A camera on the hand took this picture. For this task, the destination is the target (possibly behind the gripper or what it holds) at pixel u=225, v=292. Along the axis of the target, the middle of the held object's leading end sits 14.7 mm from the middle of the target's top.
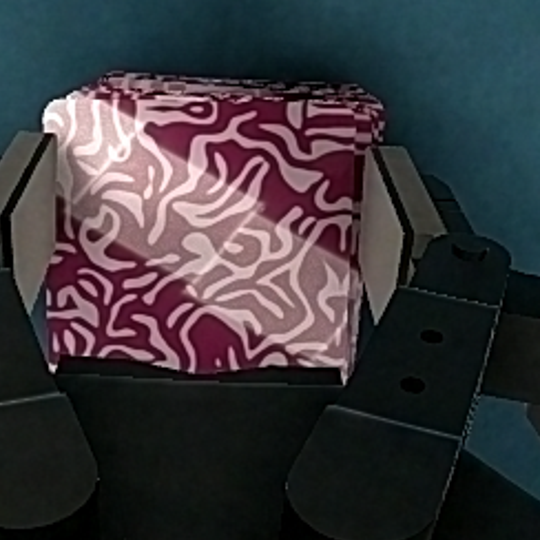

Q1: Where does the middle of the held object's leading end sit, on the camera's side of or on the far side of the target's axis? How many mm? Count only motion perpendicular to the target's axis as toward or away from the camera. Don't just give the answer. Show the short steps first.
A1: Leading end at (210, 320), target at (225, 292)
Gap along the axis ≈ 14.7 mm
Pushed straight on, it lands at (212, 289)
Its miss has a component of 2.5 px towards the camera
Scale that way ≈ 4.34 px/mm
Offset = 2.5 / 4.34 = 0.6 mm
Answer: 0.6 mm to the camera's side
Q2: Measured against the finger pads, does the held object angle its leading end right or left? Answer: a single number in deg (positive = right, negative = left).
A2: 0
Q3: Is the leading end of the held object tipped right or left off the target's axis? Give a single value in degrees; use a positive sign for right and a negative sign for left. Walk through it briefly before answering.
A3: Leading end at (210, 320)
10 mm back along its center line: (209, 338)
If it were straight, that would be at (208, 343)
The difference has a component of 0.7 px right
At about 5.51 px/mm, that's 0.7 / 5.51 = 0.1 mm
Its tail end leans asin(0.1 / 10) = 1° that way, so its leading end points left
Answer: -1
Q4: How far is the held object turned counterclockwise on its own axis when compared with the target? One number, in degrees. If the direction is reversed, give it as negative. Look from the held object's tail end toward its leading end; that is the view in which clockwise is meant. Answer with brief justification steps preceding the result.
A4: Across its leading end, its midline runs from (61, 308) to (358, 327)
Matched to the target, that would run from (61, 306) to (358, 329)
So it's rolled about 1° counterclockwise
Answer: 1
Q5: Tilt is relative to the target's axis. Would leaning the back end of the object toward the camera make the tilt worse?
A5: Yes
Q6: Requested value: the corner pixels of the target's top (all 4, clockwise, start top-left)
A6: (96, 75), (388, 98), (334, 468), (84, 449)
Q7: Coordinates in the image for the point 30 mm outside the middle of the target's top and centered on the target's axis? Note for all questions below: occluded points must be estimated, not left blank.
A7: (223, 361)
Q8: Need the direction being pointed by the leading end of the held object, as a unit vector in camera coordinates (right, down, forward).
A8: [0.02, -0.09, 1.00]
